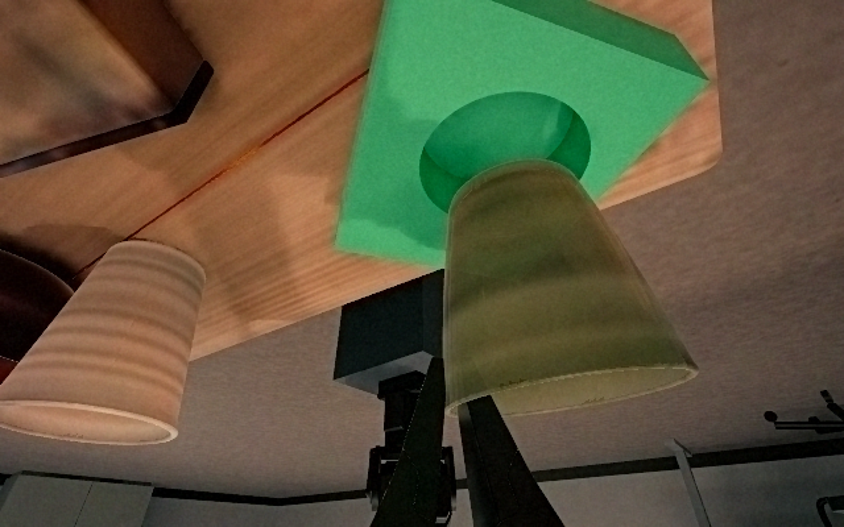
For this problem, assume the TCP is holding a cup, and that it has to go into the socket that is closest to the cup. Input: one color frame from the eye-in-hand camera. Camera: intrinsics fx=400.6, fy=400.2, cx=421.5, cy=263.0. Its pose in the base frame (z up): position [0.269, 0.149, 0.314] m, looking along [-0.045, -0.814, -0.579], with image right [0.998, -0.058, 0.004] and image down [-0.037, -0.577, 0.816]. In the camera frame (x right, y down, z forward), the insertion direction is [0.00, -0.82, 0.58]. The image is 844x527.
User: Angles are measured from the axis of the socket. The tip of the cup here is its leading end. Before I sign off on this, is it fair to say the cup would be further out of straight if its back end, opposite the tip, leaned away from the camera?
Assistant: Yes
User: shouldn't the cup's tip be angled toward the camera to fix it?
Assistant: no
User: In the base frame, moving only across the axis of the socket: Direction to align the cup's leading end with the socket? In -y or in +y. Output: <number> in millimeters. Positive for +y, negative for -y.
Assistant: 10.5
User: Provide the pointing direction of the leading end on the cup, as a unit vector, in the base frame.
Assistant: [-0.10, 0.14, -0.99]
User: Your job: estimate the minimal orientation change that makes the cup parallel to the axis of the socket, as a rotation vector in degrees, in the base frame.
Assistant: [-8, -6, 0]
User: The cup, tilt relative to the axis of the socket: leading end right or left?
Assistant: Left
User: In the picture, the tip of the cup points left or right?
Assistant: left
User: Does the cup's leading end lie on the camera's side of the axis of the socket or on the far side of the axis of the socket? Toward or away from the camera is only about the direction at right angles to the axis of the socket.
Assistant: Far side
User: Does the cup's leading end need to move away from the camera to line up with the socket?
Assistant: No
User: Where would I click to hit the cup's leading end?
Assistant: [510, 200]
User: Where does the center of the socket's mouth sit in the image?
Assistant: [502, 169]
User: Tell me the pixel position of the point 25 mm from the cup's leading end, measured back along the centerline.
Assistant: [524, 250]
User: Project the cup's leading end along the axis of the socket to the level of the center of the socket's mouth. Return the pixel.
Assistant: [508, 187]
